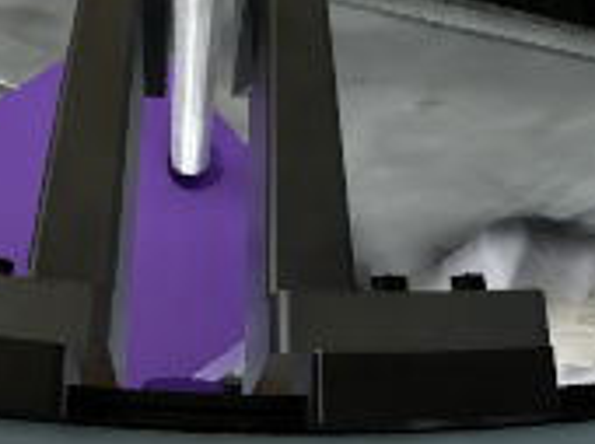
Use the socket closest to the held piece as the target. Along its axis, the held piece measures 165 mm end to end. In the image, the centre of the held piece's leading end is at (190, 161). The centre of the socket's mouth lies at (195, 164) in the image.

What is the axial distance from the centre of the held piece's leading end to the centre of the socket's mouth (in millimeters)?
12 mm
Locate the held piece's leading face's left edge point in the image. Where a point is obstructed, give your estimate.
(171, 163)
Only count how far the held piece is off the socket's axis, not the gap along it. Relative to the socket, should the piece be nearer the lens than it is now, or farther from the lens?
Farther
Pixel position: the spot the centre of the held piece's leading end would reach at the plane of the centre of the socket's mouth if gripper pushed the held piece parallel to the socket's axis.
(194, 182)
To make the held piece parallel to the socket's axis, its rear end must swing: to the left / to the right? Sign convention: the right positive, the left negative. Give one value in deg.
-8
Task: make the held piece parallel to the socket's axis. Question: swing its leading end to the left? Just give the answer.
No
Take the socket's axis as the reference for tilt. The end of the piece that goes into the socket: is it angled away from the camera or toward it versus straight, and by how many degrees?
Toward the camera, 3°
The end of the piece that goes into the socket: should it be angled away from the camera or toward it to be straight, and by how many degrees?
Away from the camera, 3°
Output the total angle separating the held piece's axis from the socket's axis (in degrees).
9°
